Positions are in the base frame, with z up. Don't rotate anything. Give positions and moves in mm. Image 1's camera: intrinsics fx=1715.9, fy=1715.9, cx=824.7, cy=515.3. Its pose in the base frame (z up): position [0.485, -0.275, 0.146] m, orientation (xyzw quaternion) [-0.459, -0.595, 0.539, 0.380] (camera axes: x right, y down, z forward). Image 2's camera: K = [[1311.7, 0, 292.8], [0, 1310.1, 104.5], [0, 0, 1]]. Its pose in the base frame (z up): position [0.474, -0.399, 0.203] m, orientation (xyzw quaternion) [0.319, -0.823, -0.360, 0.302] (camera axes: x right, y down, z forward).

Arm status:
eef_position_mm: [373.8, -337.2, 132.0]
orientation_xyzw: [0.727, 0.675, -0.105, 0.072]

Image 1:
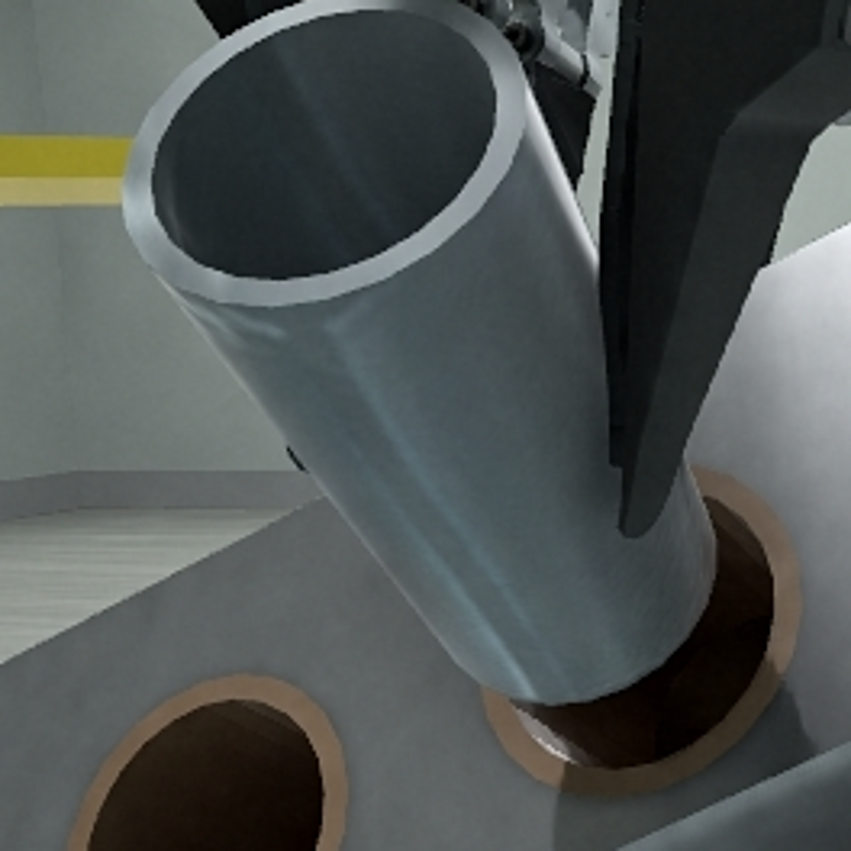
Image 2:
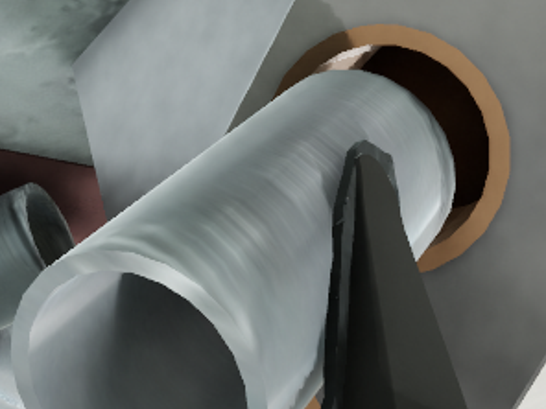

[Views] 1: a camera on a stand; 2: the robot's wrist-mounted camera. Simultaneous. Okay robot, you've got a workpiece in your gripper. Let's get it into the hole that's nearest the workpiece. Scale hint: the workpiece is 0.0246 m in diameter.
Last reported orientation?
[0.727, 0.675, -0.105, 0.072]
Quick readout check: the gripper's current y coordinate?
-337.2
